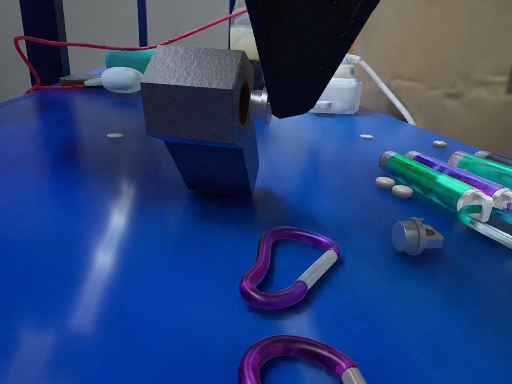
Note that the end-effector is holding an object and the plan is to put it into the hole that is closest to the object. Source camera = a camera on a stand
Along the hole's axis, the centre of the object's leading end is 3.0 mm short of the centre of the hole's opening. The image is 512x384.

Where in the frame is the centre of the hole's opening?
(244, 103)

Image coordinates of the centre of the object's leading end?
(251, 105)

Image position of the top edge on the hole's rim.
(246, 80)

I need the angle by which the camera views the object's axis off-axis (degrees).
78 deg

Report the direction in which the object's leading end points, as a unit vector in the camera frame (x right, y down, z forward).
[-0.98, -0.09, 0.18]

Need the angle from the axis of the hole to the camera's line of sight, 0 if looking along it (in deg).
78 deg

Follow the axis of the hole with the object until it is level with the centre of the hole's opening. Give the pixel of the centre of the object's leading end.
(243, 104)

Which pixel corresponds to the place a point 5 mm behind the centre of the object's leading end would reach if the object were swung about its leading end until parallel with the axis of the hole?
(266, 106)
